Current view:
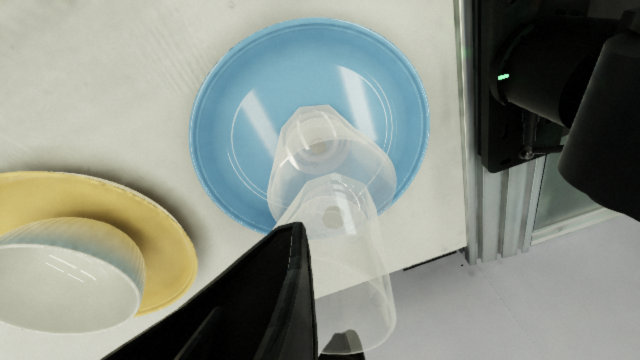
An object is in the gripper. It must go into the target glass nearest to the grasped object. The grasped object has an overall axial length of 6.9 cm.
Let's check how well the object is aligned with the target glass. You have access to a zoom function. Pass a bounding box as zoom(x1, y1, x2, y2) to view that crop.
zoom(170, 80, 430, 340)
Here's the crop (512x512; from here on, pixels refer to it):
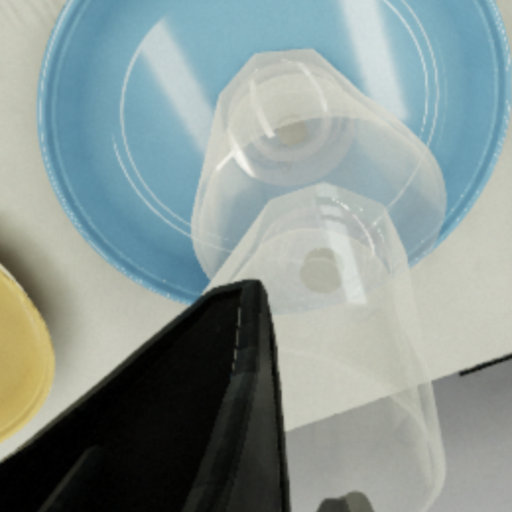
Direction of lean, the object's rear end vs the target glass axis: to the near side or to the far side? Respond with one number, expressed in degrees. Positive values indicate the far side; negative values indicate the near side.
-8
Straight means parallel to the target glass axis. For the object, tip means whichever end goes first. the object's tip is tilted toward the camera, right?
no
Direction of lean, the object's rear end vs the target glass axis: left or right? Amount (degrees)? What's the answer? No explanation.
18° left
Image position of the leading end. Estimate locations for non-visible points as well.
[327, 246]
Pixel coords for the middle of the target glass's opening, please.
[322, 228]
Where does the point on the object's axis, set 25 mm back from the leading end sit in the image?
[315, 302]
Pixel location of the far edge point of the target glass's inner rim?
[347, 308]
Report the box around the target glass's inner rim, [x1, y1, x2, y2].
[199, 117, 439, 314]
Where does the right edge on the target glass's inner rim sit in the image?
[439, 191]
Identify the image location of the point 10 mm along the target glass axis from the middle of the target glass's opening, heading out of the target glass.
[328, 248]
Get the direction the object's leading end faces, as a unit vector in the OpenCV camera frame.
[0.19, -0.52, 0.84]
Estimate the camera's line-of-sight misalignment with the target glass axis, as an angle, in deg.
40
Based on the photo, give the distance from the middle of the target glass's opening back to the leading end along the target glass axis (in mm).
8
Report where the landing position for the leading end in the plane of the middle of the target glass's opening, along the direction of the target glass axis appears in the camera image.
[322, 230]
